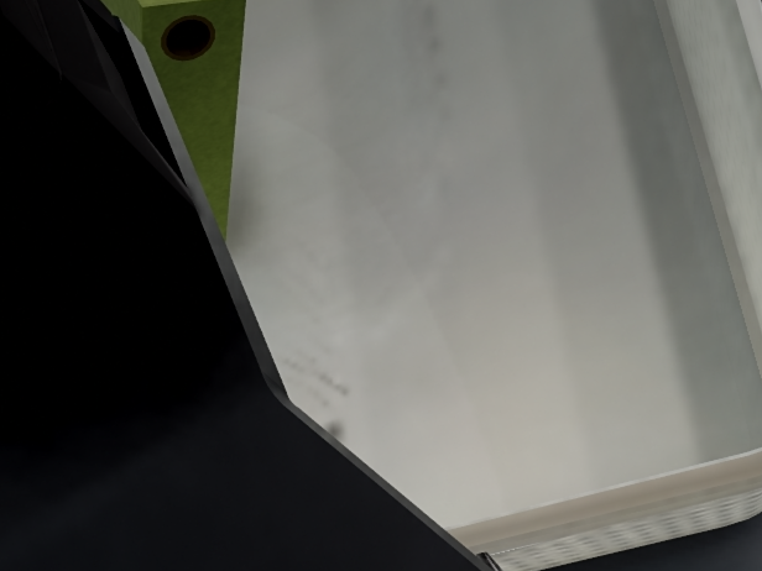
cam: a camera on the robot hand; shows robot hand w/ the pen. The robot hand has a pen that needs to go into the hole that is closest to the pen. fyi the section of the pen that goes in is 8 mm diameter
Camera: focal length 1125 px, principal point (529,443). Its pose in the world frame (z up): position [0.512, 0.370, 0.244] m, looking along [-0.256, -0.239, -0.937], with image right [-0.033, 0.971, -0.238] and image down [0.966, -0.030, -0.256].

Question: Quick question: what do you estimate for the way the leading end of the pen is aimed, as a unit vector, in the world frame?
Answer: [-0.86, -0.51, -0.01]

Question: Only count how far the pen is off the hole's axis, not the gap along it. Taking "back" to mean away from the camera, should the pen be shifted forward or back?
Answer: forward

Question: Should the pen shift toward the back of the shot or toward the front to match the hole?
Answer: Toward the front

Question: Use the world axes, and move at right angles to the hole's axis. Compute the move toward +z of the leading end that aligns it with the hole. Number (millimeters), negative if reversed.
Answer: 2

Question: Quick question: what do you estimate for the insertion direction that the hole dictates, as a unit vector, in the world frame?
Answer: [-0.85, -0.53, 0.00]

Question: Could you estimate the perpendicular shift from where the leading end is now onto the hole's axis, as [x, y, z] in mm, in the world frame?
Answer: [0.0, 0.0, 2.1]

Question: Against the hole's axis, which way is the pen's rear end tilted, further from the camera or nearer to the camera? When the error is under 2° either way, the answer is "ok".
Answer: ok

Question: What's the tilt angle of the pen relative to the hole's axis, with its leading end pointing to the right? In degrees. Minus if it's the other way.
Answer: 1.5

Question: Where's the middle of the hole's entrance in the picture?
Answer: (188,38)

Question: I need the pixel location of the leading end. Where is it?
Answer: (480,552)

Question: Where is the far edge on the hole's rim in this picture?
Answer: (196,53)

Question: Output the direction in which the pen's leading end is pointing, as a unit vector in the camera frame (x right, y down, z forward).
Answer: [-0.46, -0.81, 0.35]

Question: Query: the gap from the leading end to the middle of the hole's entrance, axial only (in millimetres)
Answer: 120 mm

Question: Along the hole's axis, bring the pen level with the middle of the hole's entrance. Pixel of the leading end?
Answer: (193,44)
